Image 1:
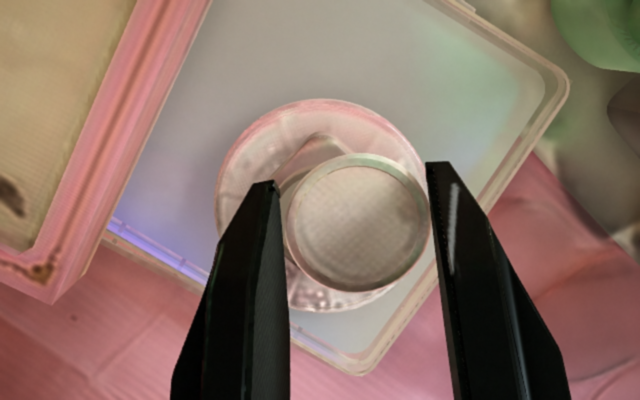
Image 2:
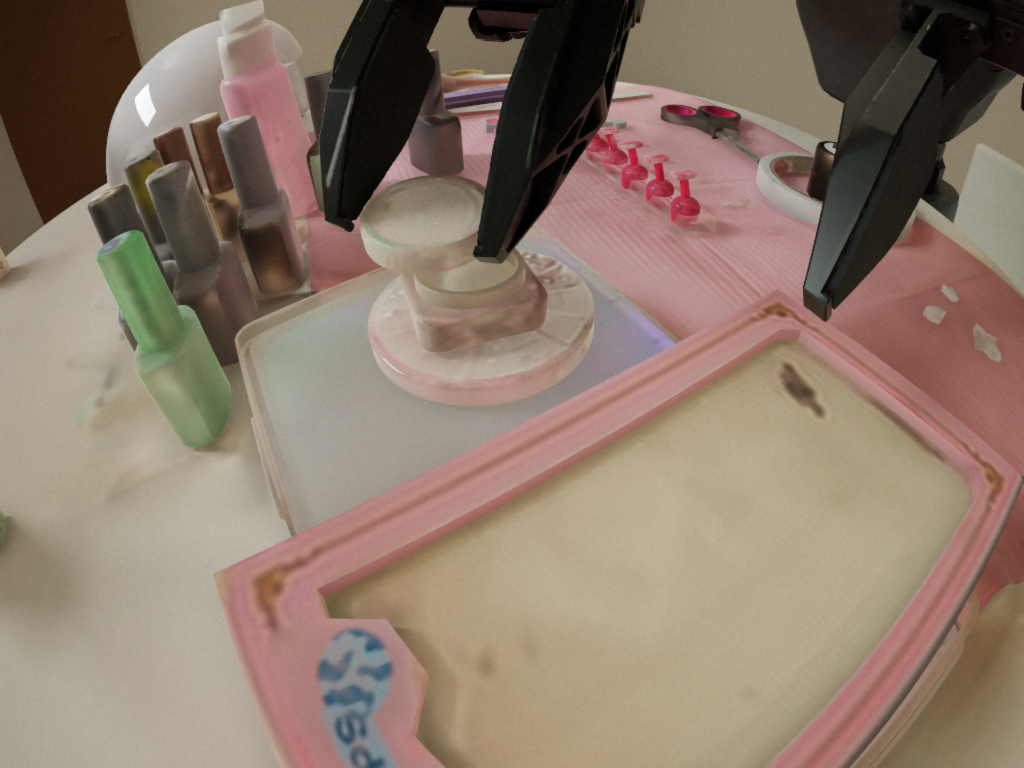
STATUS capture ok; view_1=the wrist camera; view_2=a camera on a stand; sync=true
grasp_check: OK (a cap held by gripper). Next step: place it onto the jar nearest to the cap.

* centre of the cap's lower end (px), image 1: [358, 220]
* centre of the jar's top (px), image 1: [322, 217]
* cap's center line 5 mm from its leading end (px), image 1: [357, 225]
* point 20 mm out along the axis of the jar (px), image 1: [321, 248]
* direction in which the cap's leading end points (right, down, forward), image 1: [0.12, -0.14, 0.98]
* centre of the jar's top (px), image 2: [468, 265]
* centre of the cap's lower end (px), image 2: [430, 231]
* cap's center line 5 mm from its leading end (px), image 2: [428, 213]
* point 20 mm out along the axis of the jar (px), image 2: [460, 186]
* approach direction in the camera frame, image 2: [0.05, 0.72, 0.70]
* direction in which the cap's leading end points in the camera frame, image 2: [0.01, 0.58, 0.81]
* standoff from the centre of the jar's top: 8.7 mm
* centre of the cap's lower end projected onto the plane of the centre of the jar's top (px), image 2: [435, 262]
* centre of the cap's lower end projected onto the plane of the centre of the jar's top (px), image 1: [356, 209]

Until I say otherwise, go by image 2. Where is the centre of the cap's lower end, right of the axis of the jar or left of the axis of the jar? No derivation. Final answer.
left

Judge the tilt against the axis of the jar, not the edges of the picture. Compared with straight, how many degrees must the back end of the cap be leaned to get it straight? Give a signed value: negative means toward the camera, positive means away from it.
+10°

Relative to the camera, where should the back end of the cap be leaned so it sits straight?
Away from the camera

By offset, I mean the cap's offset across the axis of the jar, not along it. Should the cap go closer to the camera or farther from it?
Closer
